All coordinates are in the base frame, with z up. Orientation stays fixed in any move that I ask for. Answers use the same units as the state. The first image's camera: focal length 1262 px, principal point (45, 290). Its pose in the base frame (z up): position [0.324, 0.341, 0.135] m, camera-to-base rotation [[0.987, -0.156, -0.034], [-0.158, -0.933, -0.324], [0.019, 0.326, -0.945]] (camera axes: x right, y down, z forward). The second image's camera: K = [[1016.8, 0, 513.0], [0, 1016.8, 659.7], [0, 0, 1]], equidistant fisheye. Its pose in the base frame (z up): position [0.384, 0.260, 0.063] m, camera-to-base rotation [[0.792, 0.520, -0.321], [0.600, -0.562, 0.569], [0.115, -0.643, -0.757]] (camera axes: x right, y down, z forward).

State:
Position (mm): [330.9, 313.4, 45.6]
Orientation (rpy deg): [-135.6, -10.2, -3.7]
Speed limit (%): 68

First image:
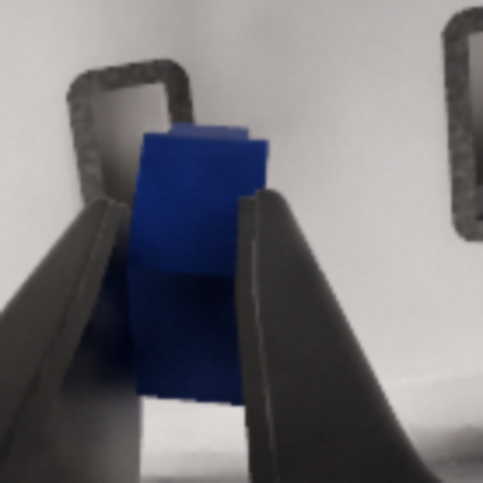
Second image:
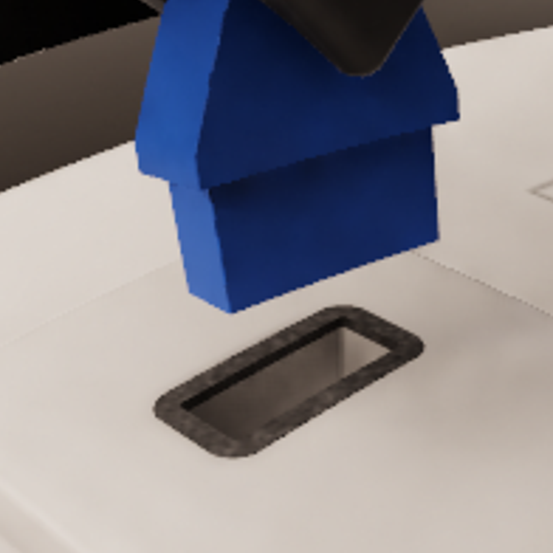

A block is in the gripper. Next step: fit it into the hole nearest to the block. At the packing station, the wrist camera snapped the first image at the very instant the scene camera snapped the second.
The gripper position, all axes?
[330.9, 313.4, 45.6]
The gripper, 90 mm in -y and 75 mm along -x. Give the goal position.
[255.9, 223.4, 45.6]
